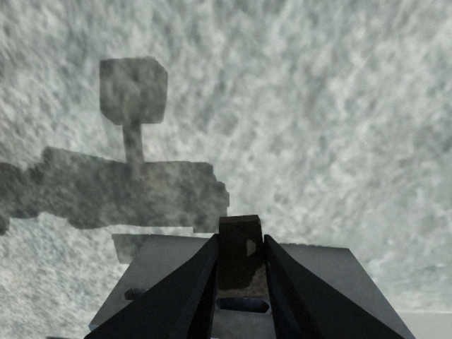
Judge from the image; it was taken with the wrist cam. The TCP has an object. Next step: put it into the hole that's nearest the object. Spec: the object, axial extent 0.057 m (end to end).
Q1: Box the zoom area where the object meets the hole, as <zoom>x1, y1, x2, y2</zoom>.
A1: <zoom>170, 189, 320, 339</zoom>
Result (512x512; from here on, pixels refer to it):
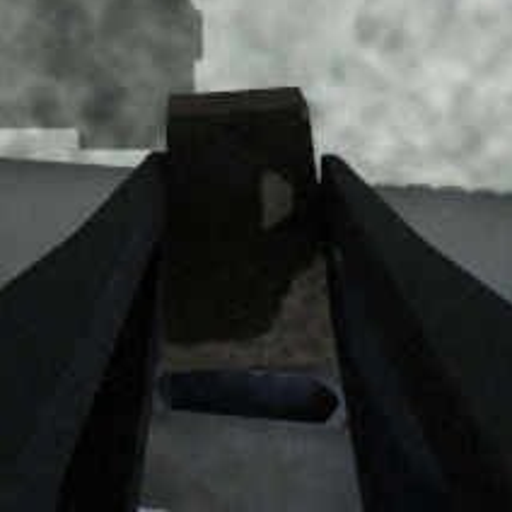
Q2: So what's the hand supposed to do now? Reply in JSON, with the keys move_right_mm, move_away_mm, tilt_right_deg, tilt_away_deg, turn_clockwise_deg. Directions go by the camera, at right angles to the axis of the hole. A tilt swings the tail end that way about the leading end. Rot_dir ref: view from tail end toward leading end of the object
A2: {"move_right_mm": -0.3, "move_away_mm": -0.7, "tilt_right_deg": 6, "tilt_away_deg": -9, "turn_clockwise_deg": 0}
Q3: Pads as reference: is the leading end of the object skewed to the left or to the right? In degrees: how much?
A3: right, 2°
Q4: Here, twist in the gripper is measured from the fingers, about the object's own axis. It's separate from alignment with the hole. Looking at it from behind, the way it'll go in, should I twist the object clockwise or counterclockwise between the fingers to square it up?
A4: clockwise
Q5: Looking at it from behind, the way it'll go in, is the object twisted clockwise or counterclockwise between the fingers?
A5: counterclockwise
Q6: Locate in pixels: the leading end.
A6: (250, 365)
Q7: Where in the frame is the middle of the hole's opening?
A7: (246, 393)
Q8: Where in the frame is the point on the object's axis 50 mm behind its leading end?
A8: (239, 132)
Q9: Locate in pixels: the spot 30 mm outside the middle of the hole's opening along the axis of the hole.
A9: (255, 286)
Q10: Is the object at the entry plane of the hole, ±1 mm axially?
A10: no
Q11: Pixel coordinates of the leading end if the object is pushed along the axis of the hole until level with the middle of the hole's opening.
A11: (248, 390)
